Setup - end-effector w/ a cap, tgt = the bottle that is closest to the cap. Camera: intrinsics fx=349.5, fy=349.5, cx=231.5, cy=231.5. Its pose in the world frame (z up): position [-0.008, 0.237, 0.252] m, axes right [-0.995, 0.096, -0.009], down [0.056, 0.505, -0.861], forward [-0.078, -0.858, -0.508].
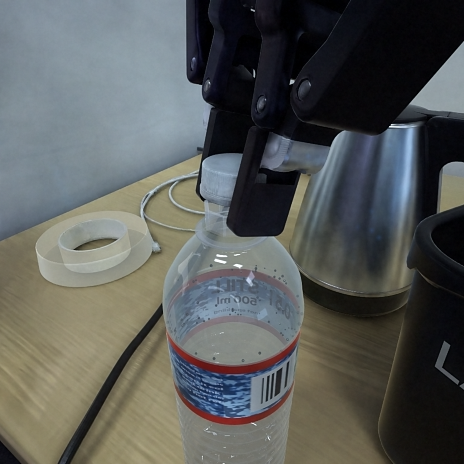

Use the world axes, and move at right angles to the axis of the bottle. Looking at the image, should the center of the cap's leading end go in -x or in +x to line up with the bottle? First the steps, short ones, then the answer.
Move right ≈ -1.6 mm, along [-1.00, 0.10, 0.00]
Move away from the camera ≈ -2.5 mm, along [-0.10, -1.00, 0.00]
x: -1.6 × -1.0 + -2.5 × -0.1 = 1.8 mm
=> +x
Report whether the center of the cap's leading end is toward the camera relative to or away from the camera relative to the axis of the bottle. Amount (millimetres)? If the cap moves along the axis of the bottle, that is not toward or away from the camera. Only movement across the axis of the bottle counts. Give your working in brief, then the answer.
Lower end at (236, 192), bottle at (232, 204)
Gap along the axis ≈ 3.7 mm
Pushed straight on, it lands at (236, 201)
Its miss has a component of 2.7 px away from the camera
Scale that way ≈ 1.1 px/mm
Offset = 2.7 / 1.1 = 2.5 mm
=> away, 2.5 mm
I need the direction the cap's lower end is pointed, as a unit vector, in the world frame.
[0.07, 0.03, -1.00]
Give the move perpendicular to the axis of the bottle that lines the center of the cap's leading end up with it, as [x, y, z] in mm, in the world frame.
[1.9, 2.3, 0.0]
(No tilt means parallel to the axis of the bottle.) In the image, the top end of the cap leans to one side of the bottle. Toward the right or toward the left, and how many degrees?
Toward the right, 4°
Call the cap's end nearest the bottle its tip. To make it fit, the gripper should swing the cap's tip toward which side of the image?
Right
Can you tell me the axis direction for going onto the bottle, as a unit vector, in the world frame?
[0.00, 0.00, -1.00]
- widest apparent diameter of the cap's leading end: 73 px
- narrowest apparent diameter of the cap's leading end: 28 px
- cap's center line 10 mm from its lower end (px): (238, 168)
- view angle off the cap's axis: 68 degrees
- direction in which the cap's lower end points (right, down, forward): [-0.06, 0.88, 0.48]
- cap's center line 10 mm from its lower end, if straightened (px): (236, 168)
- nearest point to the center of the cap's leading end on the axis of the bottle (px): (232, 195)
